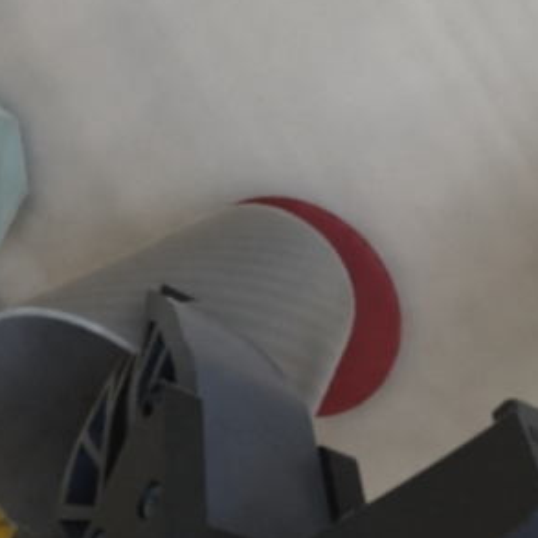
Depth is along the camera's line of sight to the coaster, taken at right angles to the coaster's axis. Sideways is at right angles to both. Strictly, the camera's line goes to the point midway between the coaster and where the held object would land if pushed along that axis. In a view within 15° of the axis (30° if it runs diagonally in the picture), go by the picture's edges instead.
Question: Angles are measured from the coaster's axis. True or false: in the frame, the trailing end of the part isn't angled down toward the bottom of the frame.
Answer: False

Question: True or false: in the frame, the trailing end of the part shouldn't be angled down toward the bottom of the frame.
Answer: True

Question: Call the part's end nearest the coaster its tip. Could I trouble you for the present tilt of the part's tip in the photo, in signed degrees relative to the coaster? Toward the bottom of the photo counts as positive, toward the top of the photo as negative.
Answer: -3.2°

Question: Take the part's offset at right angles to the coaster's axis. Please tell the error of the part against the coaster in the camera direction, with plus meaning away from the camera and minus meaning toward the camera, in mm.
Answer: -16 mm

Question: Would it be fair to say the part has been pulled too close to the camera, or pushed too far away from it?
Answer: pulled

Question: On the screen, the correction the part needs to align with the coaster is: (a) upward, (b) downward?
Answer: (b) downward

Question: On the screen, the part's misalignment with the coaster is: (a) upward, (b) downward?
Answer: (a) upward
